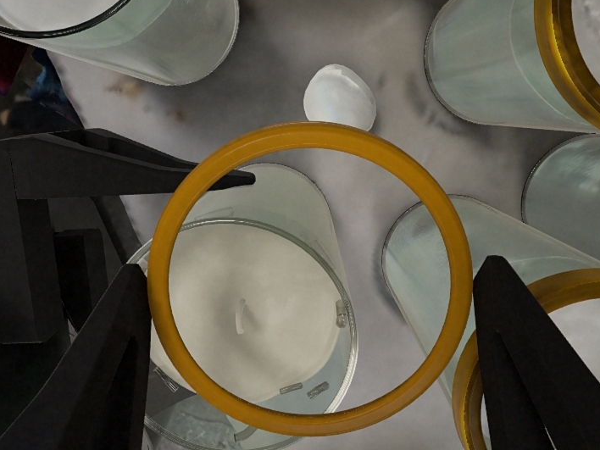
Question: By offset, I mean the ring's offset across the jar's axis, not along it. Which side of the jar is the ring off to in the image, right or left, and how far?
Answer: Right, 16.7 mm
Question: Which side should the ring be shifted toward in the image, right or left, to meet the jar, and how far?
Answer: Left, 16.7 mm
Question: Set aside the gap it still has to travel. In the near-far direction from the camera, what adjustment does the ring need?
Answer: Move it farther from the camera.
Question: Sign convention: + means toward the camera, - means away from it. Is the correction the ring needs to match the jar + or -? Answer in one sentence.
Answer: The correction is -.
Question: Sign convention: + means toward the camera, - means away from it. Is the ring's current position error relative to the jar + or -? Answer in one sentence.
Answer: The error is +.
